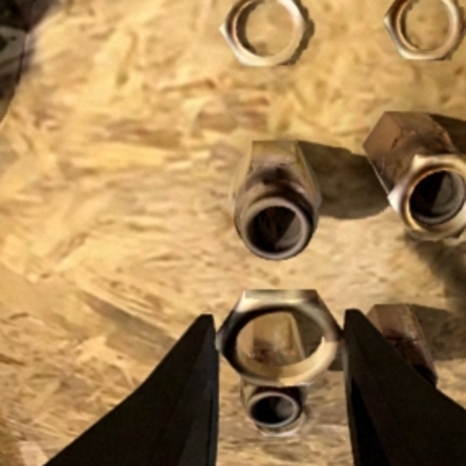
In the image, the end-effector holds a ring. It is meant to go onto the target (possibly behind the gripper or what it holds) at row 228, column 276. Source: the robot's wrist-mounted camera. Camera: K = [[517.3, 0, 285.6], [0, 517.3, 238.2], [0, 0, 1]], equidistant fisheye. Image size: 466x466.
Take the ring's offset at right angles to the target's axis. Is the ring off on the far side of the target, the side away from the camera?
Yes
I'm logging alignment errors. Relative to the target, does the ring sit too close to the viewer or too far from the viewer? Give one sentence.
It sits too far from the viewer.
